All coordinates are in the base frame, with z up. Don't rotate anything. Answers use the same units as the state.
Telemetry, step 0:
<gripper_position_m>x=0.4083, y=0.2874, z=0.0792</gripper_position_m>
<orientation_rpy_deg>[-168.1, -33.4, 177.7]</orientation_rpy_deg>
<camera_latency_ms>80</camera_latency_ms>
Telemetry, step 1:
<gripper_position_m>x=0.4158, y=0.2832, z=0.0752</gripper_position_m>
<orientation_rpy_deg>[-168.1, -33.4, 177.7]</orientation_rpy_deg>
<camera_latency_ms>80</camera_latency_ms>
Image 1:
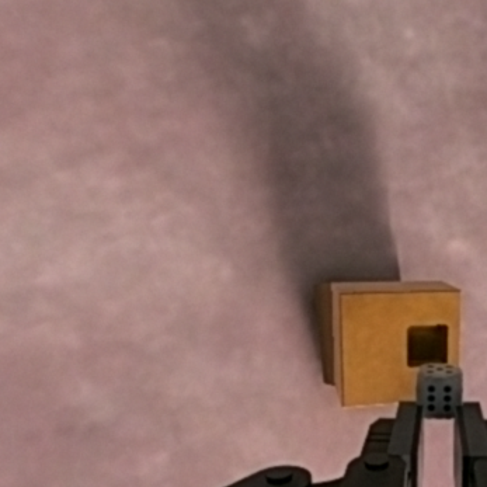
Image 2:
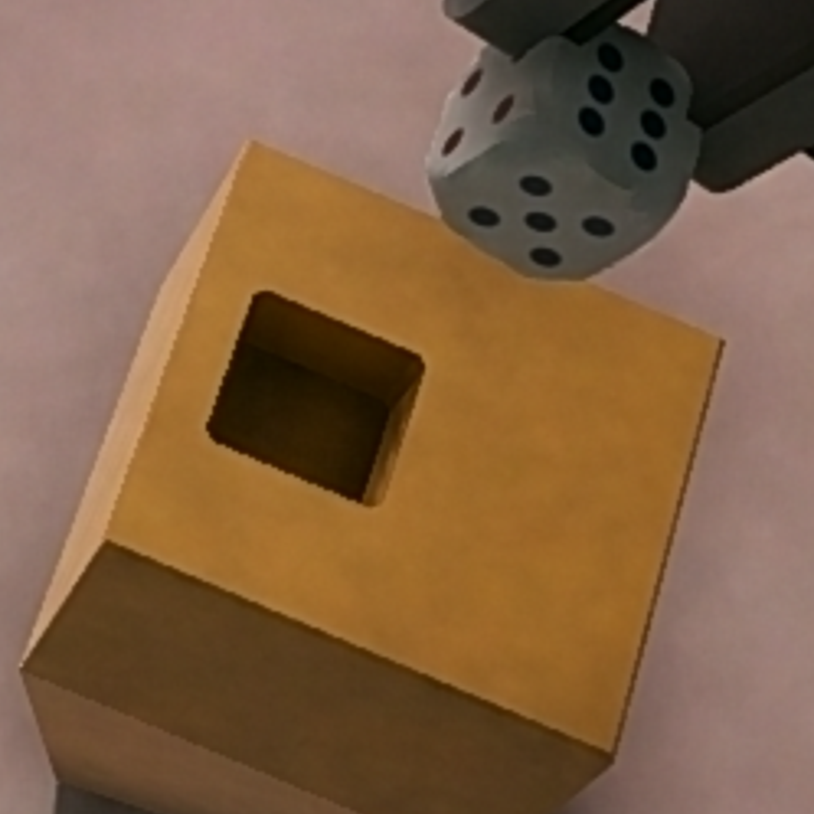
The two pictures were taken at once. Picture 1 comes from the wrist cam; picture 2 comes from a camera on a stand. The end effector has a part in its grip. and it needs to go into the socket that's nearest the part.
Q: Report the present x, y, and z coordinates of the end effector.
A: x=0.4158, y=0.2832, z=0.0752

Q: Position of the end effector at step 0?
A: x=0.4083, y=0.2874, z=0.0792

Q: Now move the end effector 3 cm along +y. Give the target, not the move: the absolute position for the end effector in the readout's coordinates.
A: x=0.4158, y=0.3132, z=0.0752
